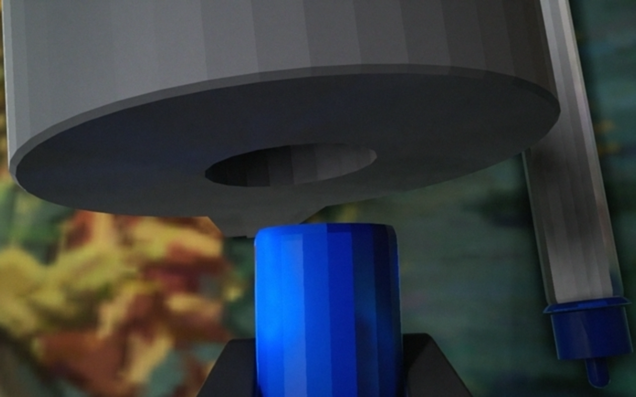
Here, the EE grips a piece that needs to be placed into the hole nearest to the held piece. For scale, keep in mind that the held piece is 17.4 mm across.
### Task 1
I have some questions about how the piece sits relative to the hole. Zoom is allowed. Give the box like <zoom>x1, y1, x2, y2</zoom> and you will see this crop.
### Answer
<zoom>180, 0, 560, 380</zoom>
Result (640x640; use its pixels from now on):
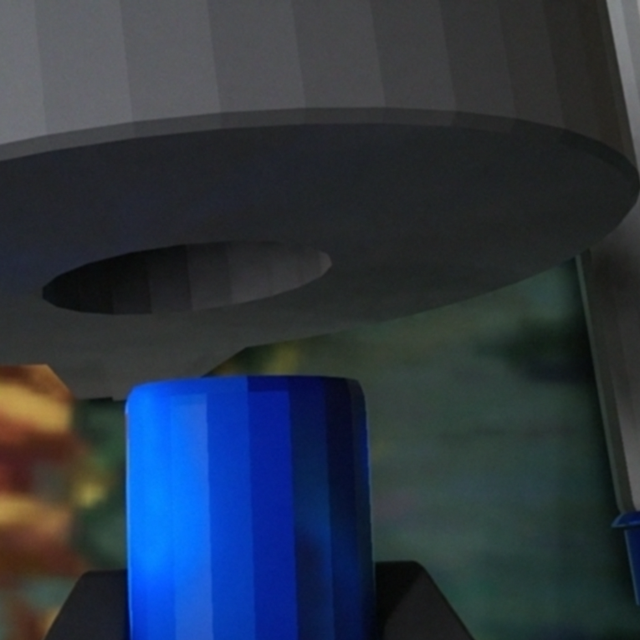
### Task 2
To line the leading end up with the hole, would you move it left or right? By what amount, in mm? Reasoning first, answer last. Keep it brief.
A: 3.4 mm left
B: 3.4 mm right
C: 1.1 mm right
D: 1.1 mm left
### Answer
Leading end at [245, 386], hole at [187, 281]
Gap along the axis ≈ 8.7 mm
Pushed straight in, it lands at [231, 270]
Its miss has a component of 44.9 px right
Scale that way ≈ 13.37 px/mm
Offset = 44.9 / 13.37 = 3.4 mm
So: A
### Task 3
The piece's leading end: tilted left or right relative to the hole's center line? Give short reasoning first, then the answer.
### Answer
Leading end at [245, 386]
10 mm back along its center line: [250, 525]
If it were straight, that would be at [262, 524]
The difference has a component of 12.2 px left
At about 13.99 px/mm, that's 12.2 / 13.99 = 0.9 mm
Its back end leans asin(0.9 / 10) = 5° that way, so its leading end points right
So: right
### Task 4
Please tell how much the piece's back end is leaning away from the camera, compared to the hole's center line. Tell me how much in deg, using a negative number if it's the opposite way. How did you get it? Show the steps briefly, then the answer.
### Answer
If it were straight, the piece would be seen about 82° from end-on
It's seen about 85° from end-on
Its back end leans 85 - 82 = 3° away from the camera, so its leading end points towards the camera
So: +3
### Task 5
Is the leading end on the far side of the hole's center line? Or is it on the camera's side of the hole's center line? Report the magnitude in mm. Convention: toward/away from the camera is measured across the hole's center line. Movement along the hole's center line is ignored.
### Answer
camera's side, 2.0 mm
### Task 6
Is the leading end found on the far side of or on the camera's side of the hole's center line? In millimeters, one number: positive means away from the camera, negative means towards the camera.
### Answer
-2.0
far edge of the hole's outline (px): [193, 310]
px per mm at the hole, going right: 13.2
